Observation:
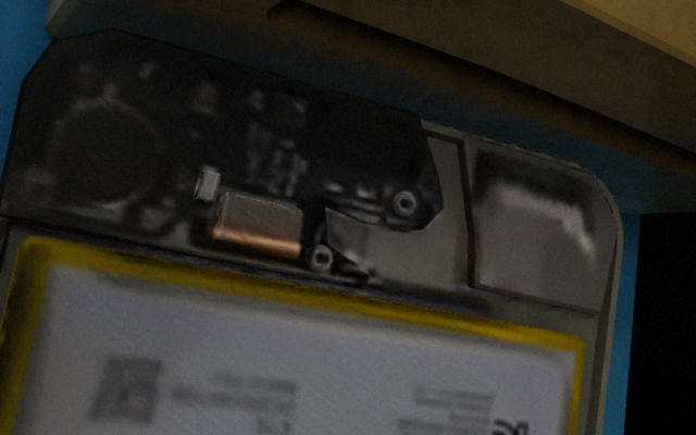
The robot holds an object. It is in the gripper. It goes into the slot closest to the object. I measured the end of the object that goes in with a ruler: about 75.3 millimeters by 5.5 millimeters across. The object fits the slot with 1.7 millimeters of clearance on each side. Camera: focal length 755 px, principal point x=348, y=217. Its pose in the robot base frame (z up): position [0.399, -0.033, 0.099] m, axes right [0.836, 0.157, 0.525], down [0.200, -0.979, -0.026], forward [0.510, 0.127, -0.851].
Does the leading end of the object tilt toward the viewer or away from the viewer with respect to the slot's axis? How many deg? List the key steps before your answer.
Leading end at x=376, y=105
30 mm back along its center line: x=331, y=358
If it were straight, that would be at x=335, y=359
The difference has a component of 0.6 px toward the viewer
At about 1.26 px/mm, that's 0.6 / 1.26 = 0.5 mm
Its tail end leans asin(0.5 / 30) = 1° that way, so its leading end points away from the viewer
Answer: away, 1 degree
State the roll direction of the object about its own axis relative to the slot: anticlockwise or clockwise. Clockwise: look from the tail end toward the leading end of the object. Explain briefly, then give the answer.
Across its leading end, its midline runs from x=93, y=22 to x=595, y=169
Matched to the slot, that would run from x=101, y=6 to x=566, y=174
So it's rolled about 10° anticlockwise
Answer: anticlockwise
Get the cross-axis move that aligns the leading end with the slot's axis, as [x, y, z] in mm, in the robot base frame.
[20.3, 0.0, 10.4]
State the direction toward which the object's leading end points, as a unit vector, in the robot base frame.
[0.02, 1.00, 0.00]
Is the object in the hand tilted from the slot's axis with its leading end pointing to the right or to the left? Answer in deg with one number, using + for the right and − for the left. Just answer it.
+1
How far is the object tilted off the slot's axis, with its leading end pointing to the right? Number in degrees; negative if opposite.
+1
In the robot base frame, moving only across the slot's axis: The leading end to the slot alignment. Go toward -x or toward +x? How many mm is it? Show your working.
Move to the right ≈ 22.3 mm, along [0.78, 0.00, 0.63]
Move away from the viewer ≈ 4.8 mm, along [0.63, 0.00, -0.78]
x: 22.3 × 0.78 + 4.8 × 0.63 = 20.4 mm
Answer: +x, 20.4 mm
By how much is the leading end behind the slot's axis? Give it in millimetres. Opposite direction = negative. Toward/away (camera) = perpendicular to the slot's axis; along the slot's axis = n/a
-4.8
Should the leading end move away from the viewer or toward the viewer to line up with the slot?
away
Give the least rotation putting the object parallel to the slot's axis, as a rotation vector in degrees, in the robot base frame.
[0, 0, 1]
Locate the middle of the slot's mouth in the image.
x=564, y=115
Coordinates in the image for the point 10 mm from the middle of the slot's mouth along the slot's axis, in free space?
x=554, y=196
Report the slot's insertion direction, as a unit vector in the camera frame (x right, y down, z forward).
[0.16, -0.98, 0.13]
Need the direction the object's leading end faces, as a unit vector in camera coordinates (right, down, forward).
[0.17, -0.97, 0.14]
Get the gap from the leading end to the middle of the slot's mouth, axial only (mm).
2.9 mm
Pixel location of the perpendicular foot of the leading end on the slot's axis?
x=561, y=138
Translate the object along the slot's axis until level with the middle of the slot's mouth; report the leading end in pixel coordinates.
x=379, y=81
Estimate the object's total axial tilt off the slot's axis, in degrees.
1 degree
